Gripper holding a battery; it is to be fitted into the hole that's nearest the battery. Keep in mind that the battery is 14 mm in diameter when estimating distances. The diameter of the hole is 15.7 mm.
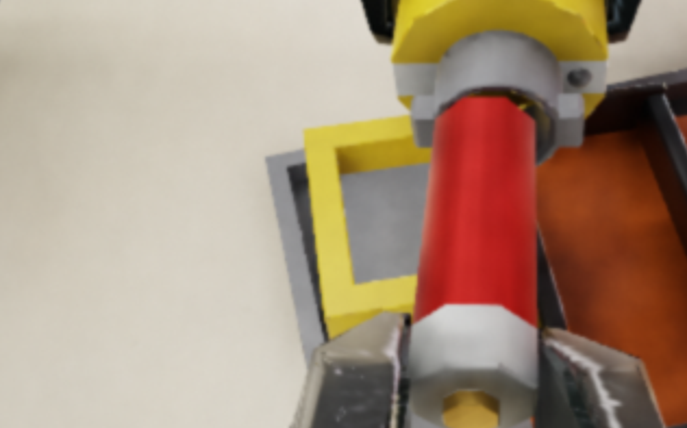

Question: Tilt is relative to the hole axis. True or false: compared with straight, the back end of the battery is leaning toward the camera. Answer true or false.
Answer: true
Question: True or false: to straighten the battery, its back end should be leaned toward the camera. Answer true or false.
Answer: false
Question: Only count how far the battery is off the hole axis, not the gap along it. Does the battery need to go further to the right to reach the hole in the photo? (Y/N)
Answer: Y
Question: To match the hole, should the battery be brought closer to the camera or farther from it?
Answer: Farther
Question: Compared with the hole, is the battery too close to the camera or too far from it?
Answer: Too close
